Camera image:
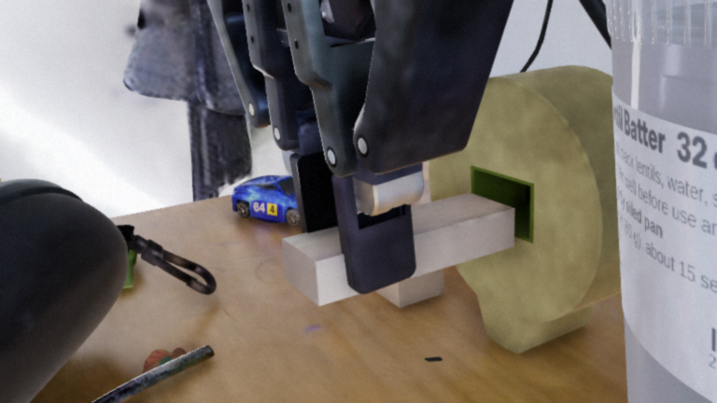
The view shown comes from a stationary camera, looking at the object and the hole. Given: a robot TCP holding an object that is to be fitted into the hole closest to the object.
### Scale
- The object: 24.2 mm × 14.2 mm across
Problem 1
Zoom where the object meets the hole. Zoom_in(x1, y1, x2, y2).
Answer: zoom_in(280, 93, 590, 403)
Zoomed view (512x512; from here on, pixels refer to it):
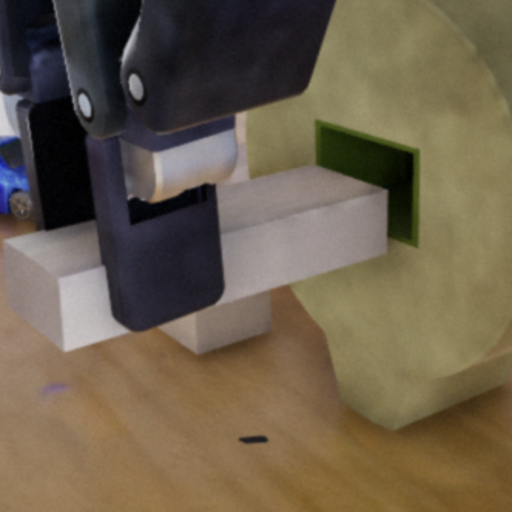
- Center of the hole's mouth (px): (364,181)
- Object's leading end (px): (349,207)
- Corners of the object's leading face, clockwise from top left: (313,163), (388,189), (387,254), (313,223)
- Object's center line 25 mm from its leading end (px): (255,233)
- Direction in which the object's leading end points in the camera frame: [0.86, -0.20, 0.46]
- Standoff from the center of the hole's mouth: 3.0 mm
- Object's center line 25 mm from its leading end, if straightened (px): (255,234)
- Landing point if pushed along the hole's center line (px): (359,204)
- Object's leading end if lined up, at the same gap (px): (353,183)

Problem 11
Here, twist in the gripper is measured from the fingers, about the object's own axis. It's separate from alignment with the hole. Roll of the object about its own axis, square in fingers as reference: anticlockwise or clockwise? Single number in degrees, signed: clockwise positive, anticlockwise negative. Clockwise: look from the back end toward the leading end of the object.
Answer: -1

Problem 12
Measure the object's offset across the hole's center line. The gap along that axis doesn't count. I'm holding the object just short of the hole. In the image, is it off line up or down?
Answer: down

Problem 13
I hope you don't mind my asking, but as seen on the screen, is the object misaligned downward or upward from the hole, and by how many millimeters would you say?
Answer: Downward, 4.6 mm

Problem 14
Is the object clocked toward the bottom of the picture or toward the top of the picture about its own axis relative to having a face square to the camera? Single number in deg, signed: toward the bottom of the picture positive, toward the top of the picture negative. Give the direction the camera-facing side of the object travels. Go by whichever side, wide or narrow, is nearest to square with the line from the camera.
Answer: +25

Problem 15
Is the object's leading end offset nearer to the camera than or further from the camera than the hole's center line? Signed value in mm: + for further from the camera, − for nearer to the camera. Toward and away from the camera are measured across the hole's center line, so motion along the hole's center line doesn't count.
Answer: +3.8

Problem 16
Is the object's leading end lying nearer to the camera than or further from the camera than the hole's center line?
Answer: Further
